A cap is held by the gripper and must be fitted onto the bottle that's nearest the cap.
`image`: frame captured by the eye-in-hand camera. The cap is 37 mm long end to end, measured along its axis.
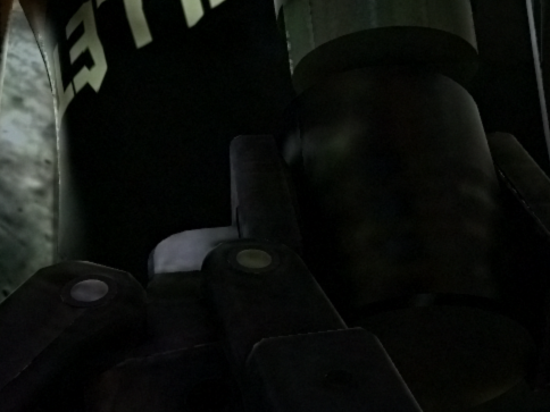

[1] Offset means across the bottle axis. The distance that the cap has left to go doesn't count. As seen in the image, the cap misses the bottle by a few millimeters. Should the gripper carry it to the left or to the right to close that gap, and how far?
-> To the right, 2.5 mm
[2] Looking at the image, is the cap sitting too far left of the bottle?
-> Yes
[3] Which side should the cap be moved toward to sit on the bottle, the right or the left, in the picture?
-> right
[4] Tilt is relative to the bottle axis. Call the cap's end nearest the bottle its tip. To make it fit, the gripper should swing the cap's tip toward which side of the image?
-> Right
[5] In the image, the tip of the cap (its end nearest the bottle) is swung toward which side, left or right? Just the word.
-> left
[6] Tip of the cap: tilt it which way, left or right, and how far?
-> 2.8° to the right
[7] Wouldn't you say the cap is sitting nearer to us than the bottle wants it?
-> No
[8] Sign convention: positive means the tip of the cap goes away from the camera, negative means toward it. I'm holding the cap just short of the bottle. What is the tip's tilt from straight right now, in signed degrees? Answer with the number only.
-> 13.8
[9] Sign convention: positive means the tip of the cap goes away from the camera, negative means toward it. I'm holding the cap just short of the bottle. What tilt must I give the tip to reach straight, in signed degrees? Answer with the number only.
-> -13.8
